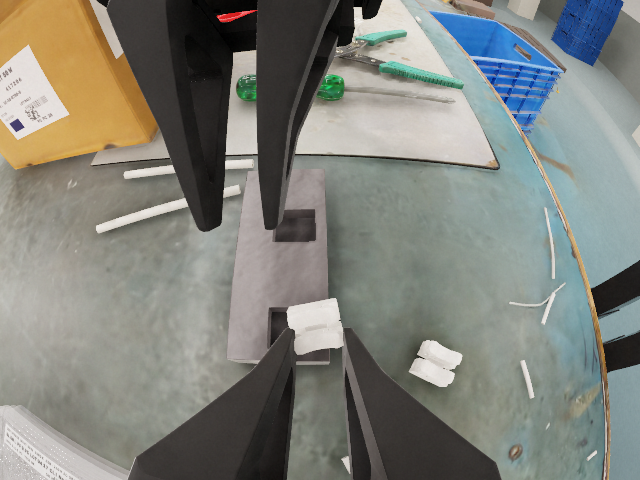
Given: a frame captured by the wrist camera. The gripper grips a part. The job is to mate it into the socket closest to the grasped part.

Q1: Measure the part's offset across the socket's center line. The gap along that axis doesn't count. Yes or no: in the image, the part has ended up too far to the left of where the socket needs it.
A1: No
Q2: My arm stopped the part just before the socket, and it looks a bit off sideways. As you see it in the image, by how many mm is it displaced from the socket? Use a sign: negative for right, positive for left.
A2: -10.7 mm
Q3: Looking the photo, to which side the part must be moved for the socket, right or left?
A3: Left
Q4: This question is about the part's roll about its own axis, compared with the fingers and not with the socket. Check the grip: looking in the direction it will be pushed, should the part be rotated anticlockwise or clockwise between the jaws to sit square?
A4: It should be rotated clockwise between the jaws.
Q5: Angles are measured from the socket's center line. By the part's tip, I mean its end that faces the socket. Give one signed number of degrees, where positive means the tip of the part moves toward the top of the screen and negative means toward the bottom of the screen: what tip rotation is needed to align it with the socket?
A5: -27
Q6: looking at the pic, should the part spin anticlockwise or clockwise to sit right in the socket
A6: clockwise
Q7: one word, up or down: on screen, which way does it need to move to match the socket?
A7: down
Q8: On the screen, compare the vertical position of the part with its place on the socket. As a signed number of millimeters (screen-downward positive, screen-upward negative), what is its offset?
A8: -1.2 mm
